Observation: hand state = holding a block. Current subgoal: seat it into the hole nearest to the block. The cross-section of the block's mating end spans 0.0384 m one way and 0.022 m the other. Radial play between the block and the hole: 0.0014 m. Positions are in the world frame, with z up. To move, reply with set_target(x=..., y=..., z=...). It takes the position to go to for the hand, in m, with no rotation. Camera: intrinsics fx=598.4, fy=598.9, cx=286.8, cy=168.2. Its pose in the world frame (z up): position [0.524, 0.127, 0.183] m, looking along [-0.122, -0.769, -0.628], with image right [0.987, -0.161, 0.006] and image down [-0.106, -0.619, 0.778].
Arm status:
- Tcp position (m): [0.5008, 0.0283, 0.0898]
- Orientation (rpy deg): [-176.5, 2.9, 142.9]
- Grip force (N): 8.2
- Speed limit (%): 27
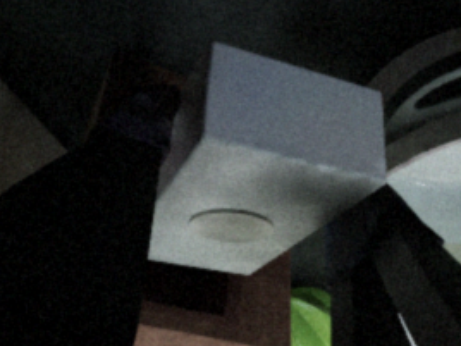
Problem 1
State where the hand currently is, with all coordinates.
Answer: [0.5008, 0.0283, 0.0898]
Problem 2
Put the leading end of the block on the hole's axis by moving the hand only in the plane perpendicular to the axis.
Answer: set_target(x=0.4998, y=0.0291, z=0.0933)
